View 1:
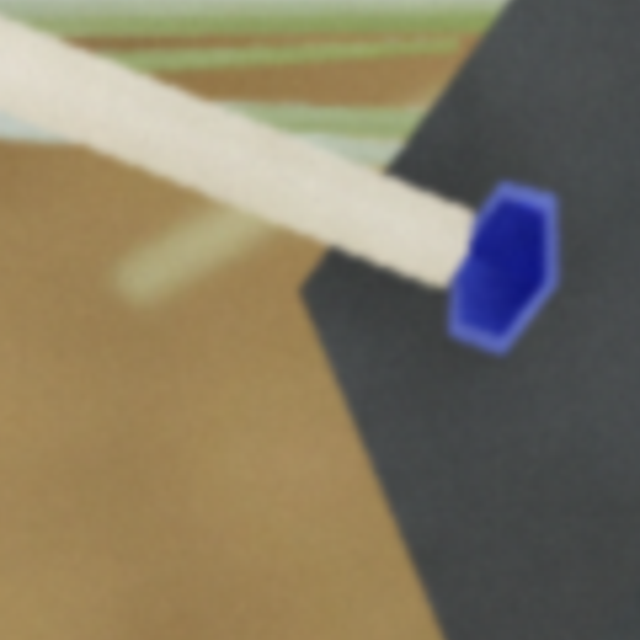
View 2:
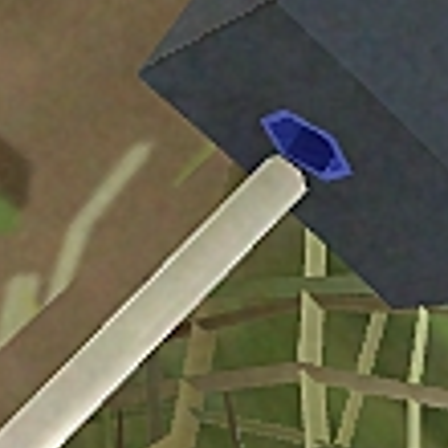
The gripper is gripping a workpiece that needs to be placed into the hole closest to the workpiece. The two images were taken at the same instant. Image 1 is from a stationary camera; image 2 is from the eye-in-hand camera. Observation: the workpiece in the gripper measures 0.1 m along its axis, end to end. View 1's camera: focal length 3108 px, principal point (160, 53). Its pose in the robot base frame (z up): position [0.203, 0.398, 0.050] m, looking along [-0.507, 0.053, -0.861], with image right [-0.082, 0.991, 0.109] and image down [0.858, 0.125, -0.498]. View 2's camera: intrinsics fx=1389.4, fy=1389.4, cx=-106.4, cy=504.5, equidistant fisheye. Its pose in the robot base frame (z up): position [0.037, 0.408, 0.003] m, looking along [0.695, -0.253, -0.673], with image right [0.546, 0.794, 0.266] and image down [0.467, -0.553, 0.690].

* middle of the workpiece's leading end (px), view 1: (449, 247)
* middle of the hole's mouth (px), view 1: (502, 266)
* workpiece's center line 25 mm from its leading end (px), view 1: (18, 71)
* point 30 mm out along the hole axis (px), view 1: (17, 72)
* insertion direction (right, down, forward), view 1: [0.83, 0.34, 0.45]
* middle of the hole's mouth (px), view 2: (306, 146)
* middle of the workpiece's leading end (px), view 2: (287, 173)
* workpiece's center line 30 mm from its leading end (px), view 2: (71, 395)
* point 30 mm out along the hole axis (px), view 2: (136, 397)
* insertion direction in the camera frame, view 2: [0.58, -0.81, 0.09]
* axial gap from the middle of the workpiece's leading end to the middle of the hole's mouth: 3.5 mm
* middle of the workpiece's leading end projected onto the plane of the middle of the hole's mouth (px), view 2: (305, 146)
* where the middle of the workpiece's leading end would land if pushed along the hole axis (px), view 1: (501, 268)
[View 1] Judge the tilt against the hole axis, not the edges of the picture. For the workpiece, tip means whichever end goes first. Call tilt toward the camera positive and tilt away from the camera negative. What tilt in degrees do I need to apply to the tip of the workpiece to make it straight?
-9°
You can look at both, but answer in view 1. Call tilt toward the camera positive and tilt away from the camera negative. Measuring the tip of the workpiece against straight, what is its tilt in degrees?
+9°
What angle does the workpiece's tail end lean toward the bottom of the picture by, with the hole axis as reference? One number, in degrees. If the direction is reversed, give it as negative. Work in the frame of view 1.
0
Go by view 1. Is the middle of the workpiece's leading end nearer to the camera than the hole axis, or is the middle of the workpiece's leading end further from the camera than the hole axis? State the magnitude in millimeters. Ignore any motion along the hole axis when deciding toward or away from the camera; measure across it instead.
0.0 mm
